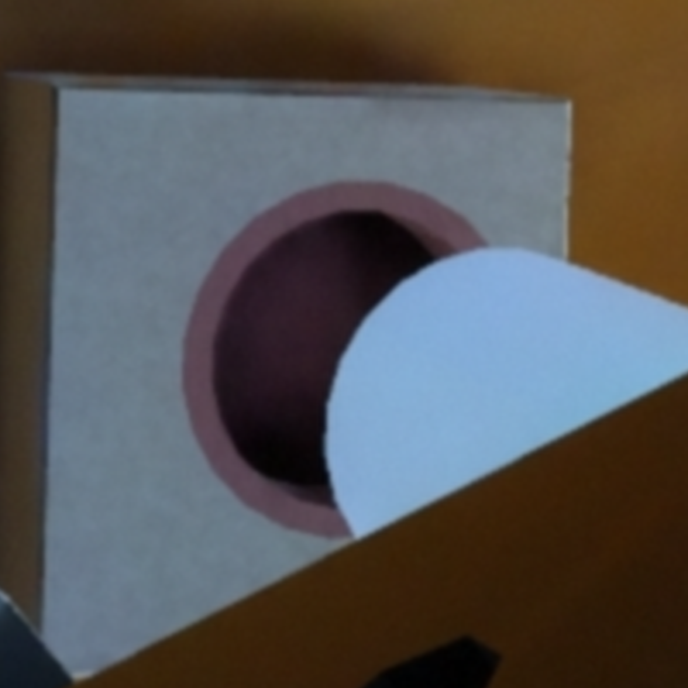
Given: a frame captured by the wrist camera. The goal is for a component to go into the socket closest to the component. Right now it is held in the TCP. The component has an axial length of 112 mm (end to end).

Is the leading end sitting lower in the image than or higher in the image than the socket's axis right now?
higher
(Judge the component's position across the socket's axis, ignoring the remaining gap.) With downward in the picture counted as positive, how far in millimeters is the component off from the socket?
-2.2 mm
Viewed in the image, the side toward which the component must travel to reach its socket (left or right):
Right
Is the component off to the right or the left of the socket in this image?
The left
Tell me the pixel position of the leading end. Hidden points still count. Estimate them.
(488, 422)
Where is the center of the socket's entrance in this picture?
(357, 359)
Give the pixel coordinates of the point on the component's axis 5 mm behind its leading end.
(509, 434)
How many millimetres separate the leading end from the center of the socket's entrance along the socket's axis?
55.5 mm
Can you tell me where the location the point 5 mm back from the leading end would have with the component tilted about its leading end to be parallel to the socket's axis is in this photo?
(509, 432)
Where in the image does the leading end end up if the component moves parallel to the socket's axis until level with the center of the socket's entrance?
(308, 336)
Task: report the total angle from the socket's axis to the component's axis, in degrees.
2
